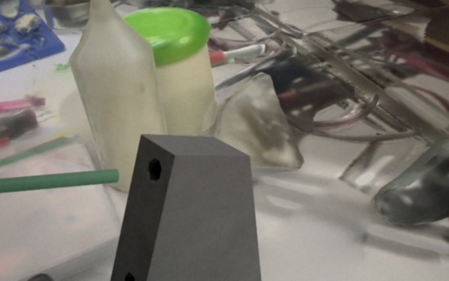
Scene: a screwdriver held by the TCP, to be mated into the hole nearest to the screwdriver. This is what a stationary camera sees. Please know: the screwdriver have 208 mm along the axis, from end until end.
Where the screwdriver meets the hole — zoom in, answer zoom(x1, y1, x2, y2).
zoom(30, 130, 180, 280)
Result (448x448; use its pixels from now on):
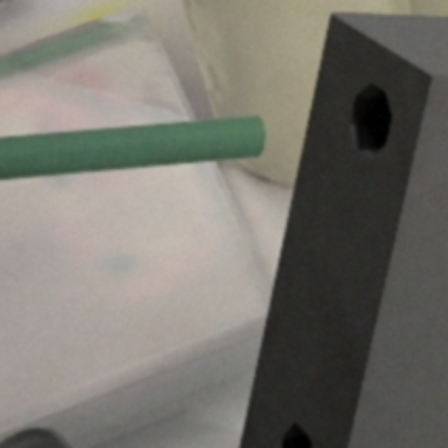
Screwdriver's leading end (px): (259, 136)
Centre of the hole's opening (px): (370, 121)
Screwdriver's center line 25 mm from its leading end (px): (63, 152)
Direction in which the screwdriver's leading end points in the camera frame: [0.83, -0.04, 0.56]
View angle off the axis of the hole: 56 degrees
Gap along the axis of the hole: 16.9 mm
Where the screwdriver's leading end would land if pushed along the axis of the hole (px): (369, 134)
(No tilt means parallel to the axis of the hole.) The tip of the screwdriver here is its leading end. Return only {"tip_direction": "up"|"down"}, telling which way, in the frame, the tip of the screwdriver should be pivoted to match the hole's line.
{"tip_direction": "down"}
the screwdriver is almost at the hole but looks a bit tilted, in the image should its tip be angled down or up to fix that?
its tip should be angled down.
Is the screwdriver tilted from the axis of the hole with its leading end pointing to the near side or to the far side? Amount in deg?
Near side, 8 degrees
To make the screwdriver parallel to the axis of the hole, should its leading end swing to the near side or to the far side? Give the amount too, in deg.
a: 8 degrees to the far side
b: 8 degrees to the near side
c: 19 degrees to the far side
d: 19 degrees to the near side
a
